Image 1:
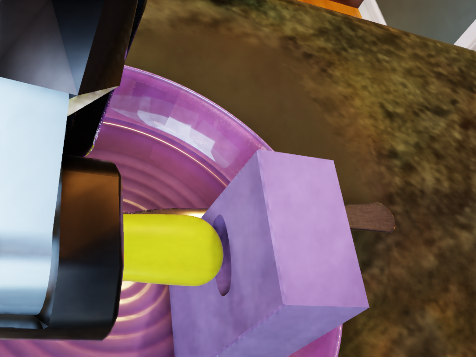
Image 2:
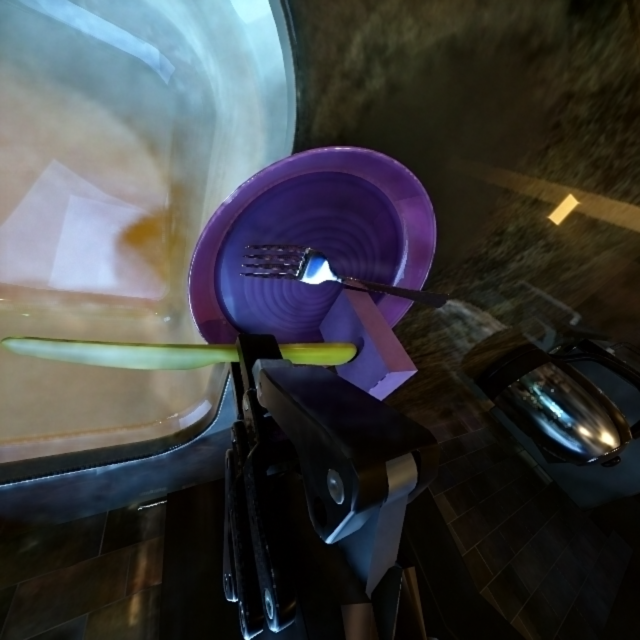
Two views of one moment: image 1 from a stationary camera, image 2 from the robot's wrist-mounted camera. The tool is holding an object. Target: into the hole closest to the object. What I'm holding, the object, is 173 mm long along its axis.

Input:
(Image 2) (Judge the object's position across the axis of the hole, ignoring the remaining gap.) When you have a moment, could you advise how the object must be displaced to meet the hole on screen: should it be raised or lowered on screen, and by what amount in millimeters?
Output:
Raised, 3.4 mm
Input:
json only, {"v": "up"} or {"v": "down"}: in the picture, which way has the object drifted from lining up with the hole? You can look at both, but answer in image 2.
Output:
{"v": "down"}
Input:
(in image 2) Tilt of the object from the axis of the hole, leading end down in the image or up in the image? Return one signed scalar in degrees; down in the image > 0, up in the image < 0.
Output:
1
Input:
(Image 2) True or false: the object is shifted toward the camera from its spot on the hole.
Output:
True
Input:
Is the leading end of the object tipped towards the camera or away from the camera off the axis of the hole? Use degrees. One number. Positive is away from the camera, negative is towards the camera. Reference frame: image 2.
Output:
-1
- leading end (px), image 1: (222, 251)
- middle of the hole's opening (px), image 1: (221, 254)
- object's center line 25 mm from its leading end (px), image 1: (145, 247)
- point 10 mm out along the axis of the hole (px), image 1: (192, 252)
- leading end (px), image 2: (353, 354)
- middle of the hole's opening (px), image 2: (353, 349)
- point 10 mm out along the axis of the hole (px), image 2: (343, 349)
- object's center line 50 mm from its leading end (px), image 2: (292, 353)
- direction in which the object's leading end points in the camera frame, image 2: [0.86, 0.08, 0.50]
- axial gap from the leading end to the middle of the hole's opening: 1.4 mm
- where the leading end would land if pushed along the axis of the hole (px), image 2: (355, 354)
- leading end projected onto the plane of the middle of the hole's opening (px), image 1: (226, 251)
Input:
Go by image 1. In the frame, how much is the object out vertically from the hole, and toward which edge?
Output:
0.9 mm, toward the top edge
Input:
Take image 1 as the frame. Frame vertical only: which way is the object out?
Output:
Toward the top
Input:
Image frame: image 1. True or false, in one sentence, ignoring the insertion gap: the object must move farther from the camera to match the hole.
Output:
True, it must move farther from the camera.
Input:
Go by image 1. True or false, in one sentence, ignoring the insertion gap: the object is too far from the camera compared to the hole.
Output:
False, it is not too far from the camera.
